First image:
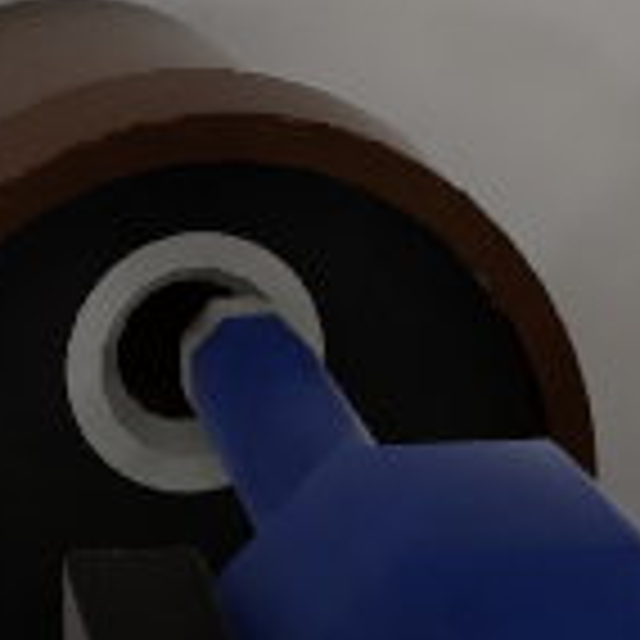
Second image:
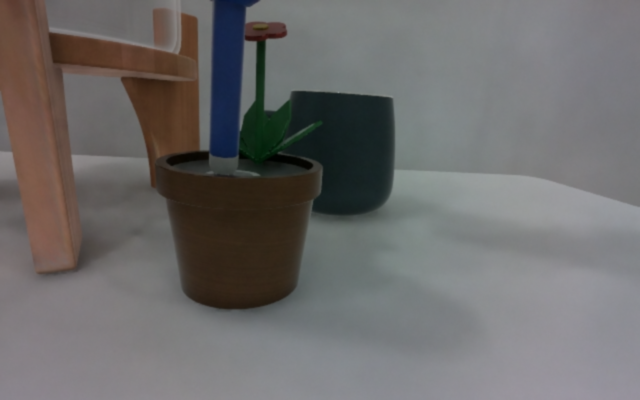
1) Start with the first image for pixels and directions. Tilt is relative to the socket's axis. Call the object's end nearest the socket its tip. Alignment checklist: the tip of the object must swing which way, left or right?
left
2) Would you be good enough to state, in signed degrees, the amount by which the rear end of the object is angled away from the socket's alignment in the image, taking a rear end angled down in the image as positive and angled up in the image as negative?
-6°
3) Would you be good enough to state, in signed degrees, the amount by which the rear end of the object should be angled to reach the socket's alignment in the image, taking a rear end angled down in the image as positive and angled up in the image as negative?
+6°
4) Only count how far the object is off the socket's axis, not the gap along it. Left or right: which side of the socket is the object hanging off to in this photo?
right
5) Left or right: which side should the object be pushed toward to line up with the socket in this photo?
left
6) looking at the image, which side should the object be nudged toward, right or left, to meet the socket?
left
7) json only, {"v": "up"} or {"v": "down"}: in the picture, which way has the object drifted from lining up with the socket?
{"v": "up"}
